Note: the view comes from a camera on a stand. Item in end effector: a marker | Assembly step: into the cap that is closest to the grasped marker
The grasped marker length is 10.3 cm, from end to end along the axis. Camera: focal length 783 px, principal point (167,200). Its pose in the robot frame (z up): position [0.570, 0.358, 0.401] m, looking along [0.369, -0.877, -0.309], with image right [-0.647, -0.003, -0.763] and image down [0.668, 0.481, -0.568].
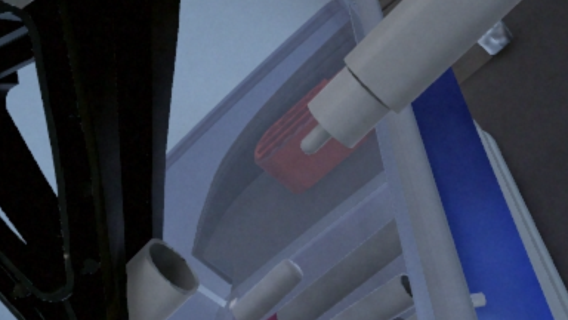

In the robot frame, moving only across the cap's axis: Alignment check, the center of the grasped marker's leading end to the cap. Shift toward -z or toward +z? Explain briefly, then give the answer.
Move toward the bottom of the picture ≈ -1.6 mm, along [0.00, 0.40, -0.91]
Move further from the camera ≈ -1.5 mm, along [0.00, -0.91, -0.40]
z: -1.6 × -0.91 + -1.5 × -0.4 = 2.1 mm
So: +z
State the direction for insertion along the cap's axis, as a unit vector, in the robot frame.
[1.00, 0.00, 0.00]
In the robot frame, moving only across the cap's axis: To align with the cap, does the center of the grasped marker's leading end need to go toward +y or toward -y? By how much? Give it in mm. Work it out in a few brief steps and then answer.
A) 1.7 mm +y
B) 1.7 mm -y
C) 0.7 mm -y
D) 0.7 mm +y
Move toward the bottom of the picture ≈ -1.6 mm, along [0.00, 0.40, -0.91]
Move further from the camera ≈ -1.5 mm, along [0.00, -0.91, -0.40]
y: -1.6 × 0.4 + -1.5 × -0.91 = 0.7 mm
So: D
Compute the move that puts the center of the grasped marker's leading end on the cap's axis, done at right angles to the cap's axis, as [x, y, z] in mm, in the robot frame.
[0.0, 0.8, 2.1]
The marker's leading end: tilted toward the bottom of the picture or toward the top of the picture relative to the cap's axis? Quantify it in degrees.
0 degrees
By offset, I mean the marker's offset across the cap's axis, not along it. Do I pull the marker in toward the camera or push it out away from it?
Pull it in toward the camera, 1.5 mm.
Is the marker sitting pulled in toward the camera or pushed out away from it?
Pushed out away from the camera, 1.5 mm.
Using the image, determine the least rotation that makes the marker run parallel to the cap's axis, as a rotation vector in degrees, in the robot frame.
[0, 0, 1]
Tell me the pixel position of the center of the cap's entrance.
(172,266)
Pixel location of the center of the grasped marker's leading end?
(303,151)
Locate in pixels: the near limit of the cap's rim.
(162,275)
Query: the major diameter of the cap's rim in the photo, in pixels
60 px
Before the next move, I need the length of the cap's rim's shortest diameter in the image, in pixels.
25 px
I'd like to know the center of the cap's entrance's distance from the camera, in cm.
14.4 cm
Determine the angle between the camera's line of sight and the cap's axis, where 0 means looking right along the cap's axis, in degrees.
65 degrees
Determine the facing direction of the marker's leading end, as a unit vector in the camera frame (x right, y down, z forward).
[-0.64, 0.66, 0.39]
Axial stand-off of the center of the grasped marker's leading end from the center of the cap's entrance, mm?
31.8 mm
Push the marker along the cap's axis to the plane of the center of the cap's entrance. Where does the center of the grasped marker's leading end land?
(180,270)
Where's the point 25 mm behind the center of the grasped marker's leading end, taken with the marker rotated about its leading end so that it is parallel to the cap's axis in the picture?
(416,42)
